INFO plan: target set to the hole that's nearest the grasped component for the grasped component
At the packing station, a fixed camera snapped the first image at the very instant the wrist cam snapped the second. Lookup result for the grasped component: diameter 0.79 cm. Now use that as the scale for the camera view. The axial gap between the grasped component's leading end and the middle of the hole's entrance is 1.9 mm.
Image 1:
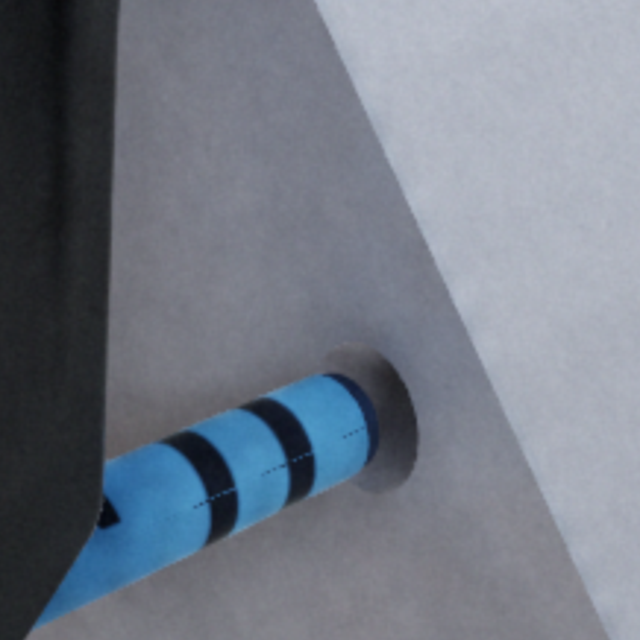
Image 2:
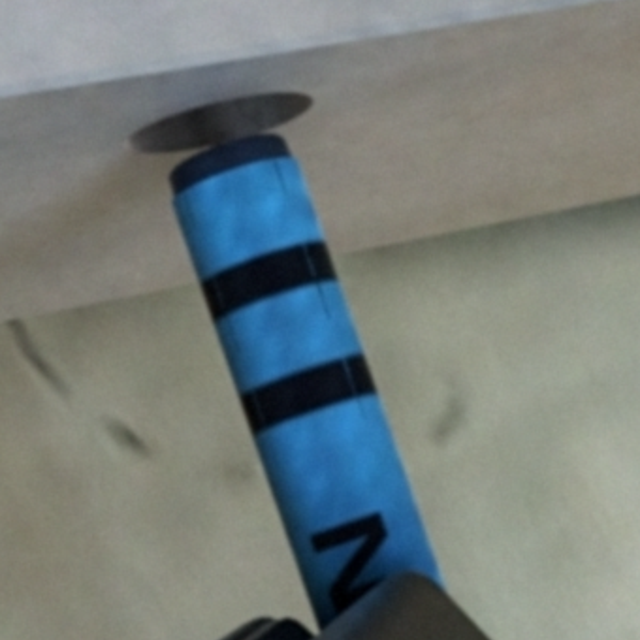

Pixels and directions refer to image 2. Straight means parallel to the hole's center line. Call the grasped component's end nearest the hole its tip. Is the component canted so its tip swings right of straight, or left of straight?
Left

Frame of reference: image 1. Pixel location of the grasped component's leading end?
(346, 418)

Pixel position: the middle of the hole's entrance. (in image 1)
(364, 418)

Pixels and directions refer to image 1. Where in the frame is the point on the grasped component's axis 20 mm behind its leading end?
(127, 518)

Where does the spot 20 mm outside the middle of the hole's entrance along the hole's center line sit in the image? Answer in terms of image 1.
(134, 496)

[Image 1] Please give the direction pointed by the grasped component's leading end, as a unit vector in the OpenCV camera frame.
[0.59, -0.23, 0.77]

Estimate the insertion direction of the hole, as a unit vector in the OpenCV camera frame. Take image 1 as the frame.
[0.65, -0.17, 0.74]

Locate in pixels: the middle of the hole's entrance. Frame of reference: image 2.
(219, 123)

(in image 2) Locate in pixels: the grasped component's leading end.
(224, 153)

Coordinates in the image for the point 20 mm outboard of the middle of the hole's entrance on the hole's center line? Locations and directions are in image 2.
(300, 449)

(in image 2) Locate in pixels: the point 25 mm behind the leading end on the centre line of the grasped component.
(362, 552)

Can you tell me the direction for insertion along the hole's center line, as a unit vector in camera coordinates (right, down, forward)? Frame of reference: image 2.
[-0.24, -0.97, 0.01]

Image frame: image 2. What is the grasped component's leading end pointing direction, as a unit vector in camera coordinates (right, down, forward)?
[-0.33, -0.94, 0.01]

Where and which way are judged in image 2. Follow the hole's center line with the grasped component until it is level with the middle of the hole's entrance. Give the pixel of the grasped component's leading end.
(216, 122)

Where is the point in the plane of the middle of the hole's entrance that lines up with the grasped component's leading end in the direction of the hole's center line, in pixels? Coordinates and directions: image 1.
(366, 412)
